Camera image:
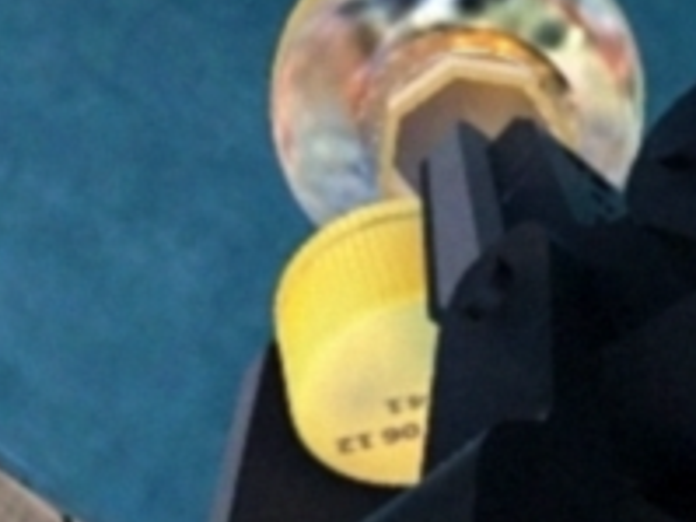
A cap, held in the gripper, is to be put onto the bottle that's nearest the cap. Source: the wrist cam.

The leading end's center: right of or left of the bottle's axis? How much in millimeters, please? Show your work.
Leading end at (401, 303), bottle at (477, 164)
Gap along the axis ≈ 7.6 mm
Pushed straight on, it lands at (402, 282)
Its miss has a component of 83.4 px left
Scale that way ≈ 7.92 px/mm
Offset = 83.4 / 7.92 = 10.5 mm
Answer: left, 10.5 mm

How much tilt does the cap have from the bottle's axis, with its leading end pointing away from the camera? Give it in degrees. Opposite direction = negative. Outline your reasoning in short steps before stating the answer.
If it were straight, the cap would be seen about 21° from end-on
It's seen about 42° from end-on
Its back end leans 42 - 21 = 21° farther from the camera, so its leading end points closer to the camera
Answer: -21

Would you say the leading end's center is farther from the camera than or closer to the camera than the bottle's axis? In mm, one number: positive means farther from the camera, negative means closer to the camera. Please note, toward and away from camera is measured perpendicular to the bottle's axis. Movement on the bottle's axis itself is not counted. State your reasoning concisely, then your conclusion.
Leading end at (401, 303), bottle at (477, 164)
Gap along the axis ≈ 7.6 mm
Pushed straight on, it lands at (402, 282)
Its miss has a component of 112.4 px farther from the camera
Scale that way ≈ 7.61 px/mm
Offset = 112.4 / 7.61 = 14.8 mm
Answer: 14.8

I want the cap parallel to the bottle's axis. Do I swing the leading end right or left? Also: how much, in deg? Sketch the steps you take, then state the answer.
Leading end at (401, 303)
10 mm back along its center line: (418, 359)
If it were straight, that would be at (399, 336)
The difference has a component of 16.2 px right
At about 8.93 px/mm, that's 16.2 / 8.93 = 1.8 mm
Its back end leans asin(1.8 / 10) = 10° that way, so its leading end points left
Answer: right, 10°

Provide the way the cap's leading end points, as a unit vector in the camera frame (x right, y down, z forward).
[-0.22, -0.65, 0.73]

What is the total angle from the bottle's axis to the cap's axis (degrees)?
23°
